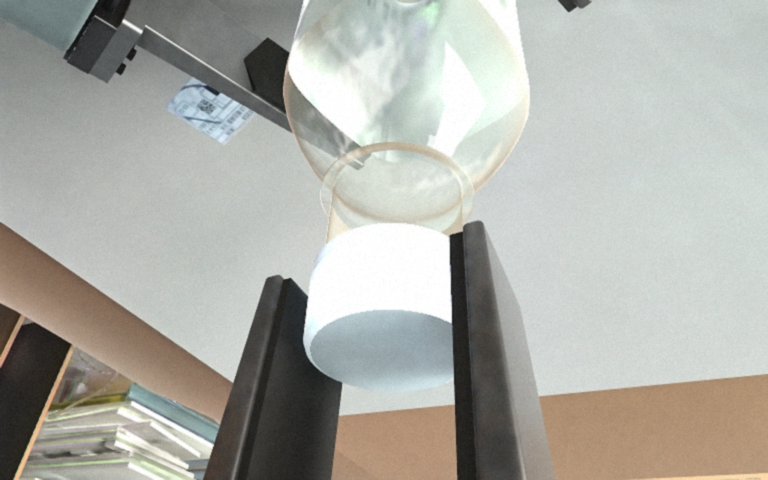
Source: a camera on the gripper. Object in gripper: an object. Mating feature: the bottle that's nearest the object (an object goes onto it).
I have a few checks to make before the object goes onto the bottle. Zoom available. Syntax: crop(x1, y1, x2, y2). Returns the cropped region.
crop(240, 190, 490, 440)
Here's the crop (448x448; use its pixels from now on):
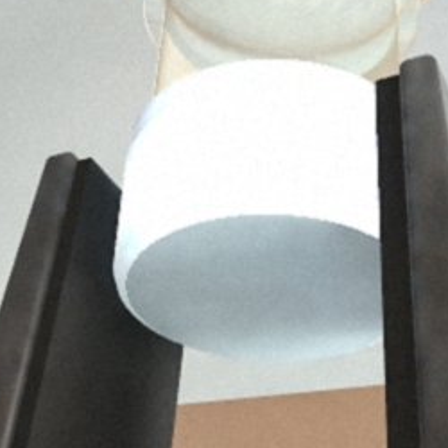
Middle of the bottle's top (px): (274, 133)
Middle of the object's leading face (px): (274, 155)
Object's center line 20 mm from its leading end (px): (271, 292)
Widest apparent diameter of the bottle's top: 250 px
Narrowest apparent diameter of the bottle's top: 143 px
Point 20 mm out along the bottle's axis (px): (266, 270)
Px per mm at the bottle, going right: 7.6
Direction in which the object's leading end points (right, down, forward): [0.03, -0.76, 0.65]
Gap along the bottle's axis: 3.5 mm
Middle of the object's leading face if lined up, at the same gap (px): (273, 155)
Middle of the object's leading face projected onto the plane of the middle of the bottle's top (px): (275, 133)
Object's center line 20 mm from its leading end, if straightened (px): (266, 296)
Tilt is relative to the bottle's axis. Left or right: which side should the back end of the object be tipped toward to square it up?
Left
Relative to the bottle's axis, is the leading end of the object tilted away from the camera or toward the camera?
Away
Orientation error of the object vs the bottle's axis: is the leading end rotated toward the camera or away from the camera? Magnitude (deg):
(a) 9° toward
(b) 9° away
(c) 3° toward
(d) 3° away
d
